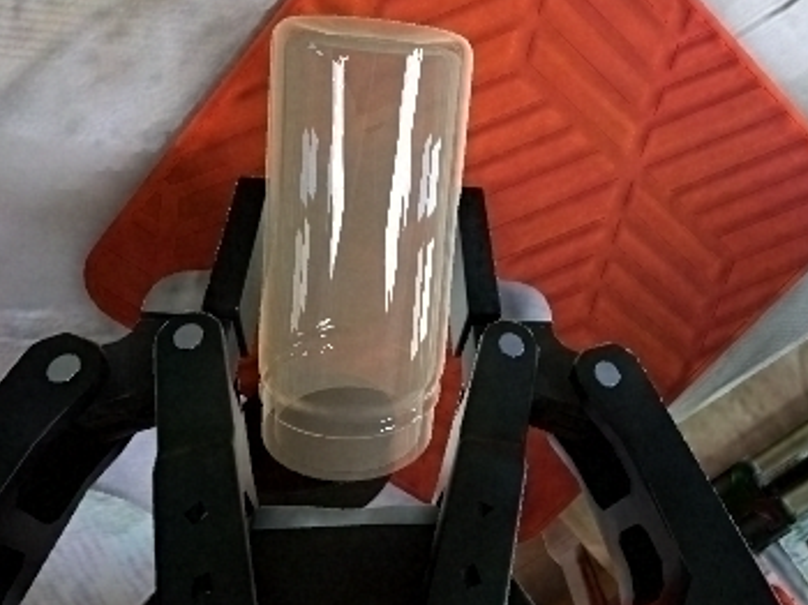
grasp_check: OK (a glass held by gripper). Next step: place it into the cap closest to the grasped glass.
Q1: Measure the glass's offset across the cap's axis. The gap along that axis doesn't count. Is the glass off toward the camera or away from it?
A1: toward
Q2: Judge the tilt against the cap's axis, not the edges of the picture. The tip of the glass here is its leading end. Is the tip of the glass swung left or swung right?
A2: It's swung left.
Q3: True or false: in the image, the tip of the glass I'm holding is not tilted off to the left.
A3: False
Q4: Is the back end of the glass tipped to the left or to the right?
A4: right
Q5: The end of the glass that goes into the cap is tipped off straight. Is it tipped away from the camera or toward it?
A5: toward
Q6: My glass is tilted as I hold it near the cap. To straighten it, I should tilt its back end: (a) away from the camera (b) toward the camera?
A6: b
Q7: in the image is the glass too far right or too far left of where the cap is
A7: too far right
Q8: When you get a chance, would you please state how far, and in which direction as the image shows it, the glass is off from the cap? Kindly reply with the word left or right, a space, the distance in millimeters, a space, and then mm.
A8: right 10.5 mm
